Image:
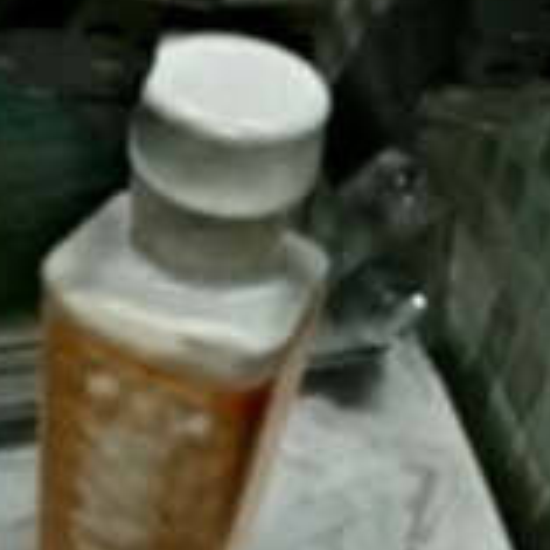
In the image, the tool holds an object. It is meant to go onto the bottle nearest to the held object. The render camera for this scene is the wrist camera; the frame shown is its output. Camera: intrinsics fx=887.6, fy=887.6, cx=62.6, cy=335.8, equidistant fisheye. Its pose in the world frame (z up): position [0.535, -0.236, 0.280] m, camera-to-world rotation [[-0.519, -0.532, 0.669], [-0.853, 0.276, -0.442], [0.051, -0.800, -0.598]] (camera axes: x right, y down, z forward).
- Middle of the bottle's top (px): [213, 174]
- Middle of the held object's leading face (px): [223, 158]
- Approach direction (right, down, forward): [-0.05, 0.80, 0.60]
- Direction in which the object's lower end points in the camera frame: [-0.02, 0.67, 0.74]
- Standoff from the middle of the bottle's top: 5.1 mm
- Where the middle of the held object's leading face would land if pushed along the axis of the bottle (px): [219, 179]
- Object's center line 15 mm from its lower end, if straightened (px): [232, 96]
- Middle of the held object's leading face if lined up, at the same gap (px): [216, 154]
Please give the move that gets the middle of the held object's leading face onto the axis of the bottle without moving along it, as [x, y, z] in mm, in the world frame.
[2.5, -0.1, 0.0]
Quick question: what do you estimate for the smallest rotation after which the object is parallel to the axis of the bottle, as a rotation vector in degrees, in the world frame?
[7, 8, 0]
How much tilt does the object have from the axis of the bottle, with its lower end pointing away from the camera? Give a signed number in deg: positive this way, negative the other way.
11.0
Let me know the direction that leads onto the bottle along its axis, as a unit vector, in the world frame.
[0.00, 0.00, -1.00]
